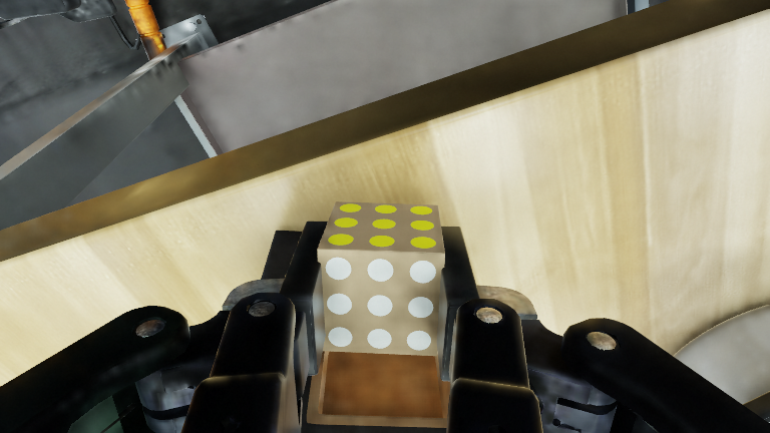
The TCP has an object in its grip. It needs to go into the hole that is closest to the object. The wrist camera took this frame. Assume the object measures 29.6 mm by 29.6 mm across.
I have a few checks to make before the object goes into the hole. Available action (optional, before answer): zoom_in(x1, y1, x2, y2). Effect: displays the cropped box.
zoom_in(180, 113, 500, 433)
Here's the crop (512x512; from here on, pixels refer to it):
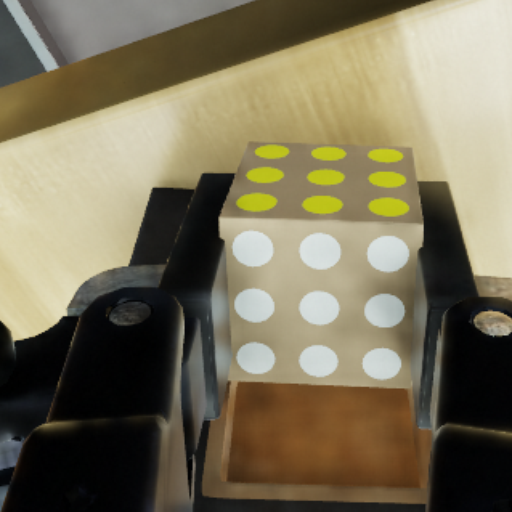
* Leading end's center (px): [323, 330]
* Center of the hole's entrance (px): [331, 393]
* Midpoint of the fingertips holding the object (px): [325, 224]
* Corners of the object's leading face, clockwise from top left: [251, 281], [404, 288], [412, 390], [224, 382]
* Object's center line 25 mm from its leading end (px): [325, 203]
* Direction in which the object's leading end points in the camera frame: [-0.02, 0.92, 0.40]
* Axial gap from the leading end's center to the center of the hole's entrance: 0.0062 m
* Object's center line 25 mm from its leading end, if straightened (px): [334, 218]
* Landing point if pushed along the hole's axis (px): [320, 354]
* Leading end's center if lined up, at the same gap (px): [333, 368]
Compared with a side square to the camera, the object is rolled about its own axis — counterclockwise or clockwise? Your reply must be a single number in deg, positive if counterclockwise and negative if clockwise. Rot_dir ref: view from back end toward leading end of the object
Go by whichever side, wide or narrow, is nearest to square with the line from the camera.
-2.5
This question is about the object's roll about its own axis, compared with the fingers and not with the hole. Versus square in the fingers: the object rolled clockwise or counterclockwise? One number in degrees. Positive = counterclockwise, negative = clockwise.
-1.1
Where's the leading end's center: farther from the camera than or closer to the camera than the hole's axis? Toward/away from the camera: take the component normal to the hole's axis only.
Farther
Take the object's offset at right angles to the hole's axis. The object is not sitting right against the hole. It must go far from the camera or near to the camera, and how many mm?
Near to the camera, by 8.3 mm.
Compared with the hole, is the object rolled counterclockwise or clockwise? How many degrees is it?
Clockwise, 4.2°
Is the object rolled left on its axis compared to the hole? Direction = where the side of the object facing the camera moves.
Yes
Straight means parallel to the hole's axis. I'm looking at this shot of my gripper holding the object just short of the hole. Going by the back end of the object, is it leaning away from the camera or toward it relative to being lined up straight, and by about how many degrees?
Away from the camera, 9.9°
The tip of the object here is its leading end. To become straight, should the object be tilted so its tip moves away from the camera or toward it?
It should be tilted so its tip moves away from the camera.
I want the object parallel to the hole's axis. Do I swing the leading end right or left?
Left
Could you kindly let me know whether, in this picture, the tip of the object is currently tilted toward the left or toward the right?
The tip is tilted toward the right.
